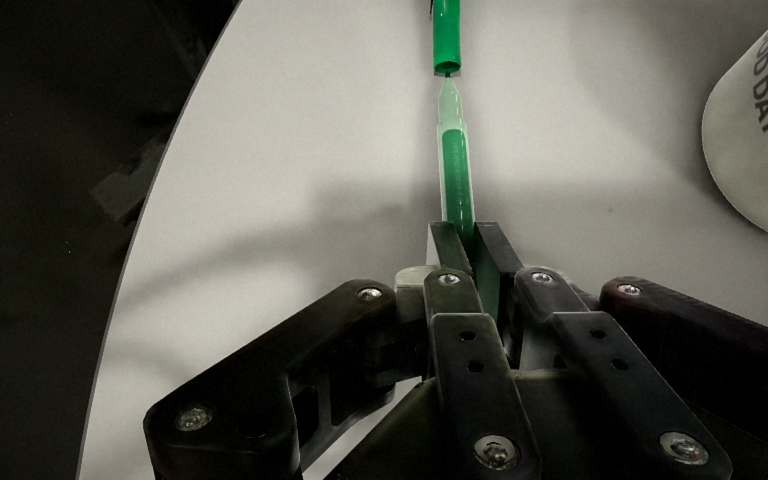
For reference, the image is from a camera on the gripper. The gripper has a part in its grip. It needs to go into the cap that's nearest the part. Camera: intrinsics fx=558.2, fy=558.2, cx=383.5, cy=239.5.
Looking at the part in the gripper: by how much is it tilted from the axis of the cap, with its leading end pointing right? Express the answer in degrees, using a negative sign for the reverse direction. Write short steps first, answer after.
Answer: Leading end at (447, 69)
50 mm back along its center line: (456, 188)
If it were straight, that would be at (454, 201)
The difference has a component of 2.8 px right
At about 2.97 px/mm, that's 2.8 / 2.97 = 0.9 mm
Its rear end leans asin(0.9 / 50) = 1° that way, so its leading end points left
Answer: -1

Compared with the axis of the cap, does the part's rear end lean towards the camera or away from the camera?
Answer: Towards

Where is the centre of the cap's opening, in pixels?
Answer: (447, 67)

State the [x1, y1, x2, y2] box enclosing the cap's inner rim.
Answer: [435, 61, 459, 73]

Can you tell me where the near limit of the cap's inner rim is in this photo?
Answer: (447, 61)

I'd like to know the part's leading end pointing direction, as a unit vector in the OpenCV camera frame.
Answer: [-0.01, -0.91, 0.41]

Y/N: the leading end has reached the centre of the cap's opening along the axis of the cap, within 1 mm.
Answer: Yes

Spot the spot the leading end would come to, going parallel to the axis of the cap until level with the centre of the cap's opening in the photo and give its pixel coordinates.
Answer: (447, 68)

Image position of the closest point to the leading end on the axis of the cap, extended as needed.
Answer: (447, 68)
